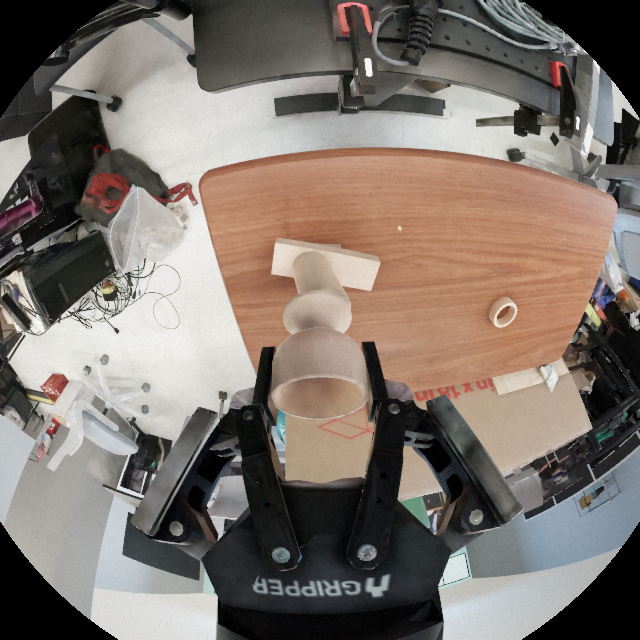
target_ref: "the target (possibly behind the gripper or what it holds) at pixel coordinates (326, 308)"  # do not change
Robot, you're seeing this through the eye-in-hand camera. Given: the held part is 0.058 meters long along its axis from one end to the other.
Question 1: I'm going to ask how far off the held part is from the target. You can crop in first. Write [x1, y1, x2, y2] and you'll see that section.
[240, 270, 410, 440]
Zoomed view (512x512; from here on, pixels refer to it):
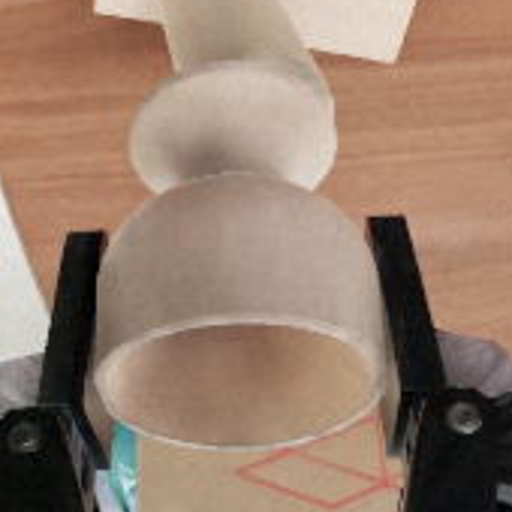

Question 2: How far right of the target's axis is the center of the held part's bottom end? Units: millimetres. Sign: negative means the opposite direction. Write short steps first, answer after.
Leading end at [232, 136], target at [261, 115]
Gap along the axis ≈ 9.7 mm
Pushed straight on, it lands at [231, 110]
Its miss has a component of 29.1 px left
Scale that way ≈ 4.7 px/mm
Offset = 29.1 / 4.7 = 6.2 mm
Answer: -6.2

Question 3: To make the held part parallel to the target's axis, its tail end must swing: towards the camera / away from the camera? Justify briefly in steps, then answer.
If it were straight, the held part would be seen about 35° from end-on
It's seen about 44° from end-on
Its tail end leans 44 - 35 = 9° away from the camera, so its leading end points towards the camera
Answer: Towards

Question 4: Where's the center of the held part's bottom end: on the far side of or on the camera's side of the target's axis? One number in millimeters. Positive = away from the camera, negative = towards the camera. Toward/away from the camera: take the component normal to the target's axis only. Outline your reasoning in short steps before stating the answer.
Leading end at [232, 136], target at [261, 115]
Gap along the axis ≈ 9.7 mm
Pushed straight on, it lands at [231, 110]
Its miss has a component of 6.9 px towards the camera
Scale that way ≈ 3.91 px/mm
Offset = 6.9 / 3.91 = 1.8 mm
Answer: -1.8

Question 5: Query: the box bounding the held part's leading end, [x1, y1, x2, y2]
[130, 57, 333, 202]

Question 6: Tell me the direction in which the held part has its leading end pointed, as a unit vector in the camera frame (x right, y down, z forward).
[-0.03, -0.71, 0.70]

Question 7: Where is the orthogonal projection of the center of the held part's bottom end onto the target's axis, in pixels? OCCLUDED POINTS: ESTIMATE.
[263, 141]
